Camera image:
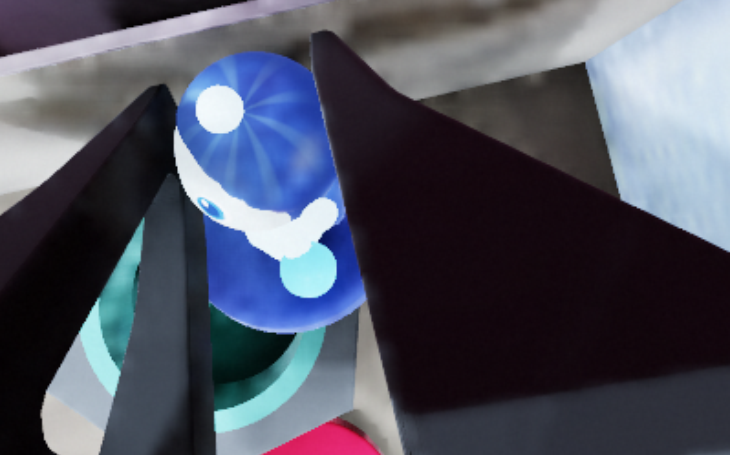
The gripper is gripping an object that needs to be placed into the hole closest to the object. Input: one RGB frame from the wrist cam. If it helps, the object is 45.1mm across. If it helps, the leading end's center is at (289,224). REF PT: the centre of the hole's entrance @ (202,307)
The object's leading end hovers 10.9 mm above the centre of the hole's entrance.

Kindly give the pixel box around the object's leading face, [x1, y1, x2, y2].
[186, 127, 398, 333]
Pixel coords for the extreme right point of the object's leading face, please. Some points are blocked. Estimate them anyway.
(399,218)
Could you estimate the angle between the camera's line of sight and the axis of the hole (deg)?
11
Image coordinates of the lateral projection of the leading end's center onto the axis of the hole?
(194,312)
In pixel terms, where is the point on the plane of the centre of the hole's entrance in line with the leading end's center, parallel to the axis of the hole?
(290,225)
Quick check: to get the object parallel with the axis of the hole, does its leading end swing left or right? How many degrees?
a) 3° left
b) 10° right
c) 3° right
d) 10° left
d
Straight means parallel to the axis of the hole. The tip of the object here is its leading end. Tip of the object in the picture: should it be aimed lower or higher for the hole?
higher
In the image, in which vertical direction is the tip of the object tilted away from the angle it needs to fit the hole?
Down
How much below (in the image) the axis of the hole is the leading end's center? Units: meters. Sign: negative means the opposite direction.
-0.0183
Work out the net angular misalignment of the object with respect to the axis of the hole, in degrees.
19
